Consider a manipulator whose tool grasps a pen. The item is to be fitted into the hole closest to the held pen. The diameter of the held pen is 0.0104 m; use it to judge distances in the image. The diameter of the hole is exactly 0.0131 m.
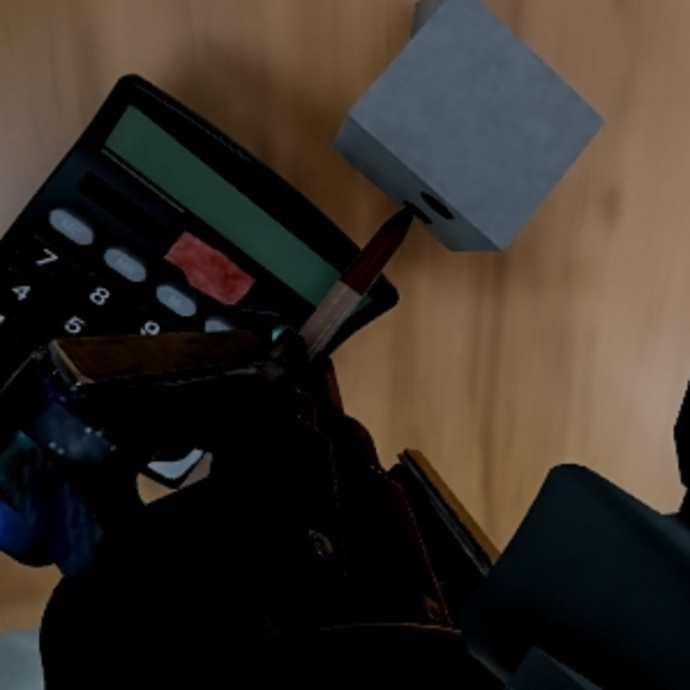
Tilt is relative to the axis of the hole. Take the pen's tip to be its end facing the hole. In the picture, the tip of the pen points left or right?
left
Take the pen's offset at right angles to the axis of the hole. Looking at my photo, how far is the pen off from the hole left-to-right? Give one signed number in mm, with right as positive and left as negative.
-3 mm
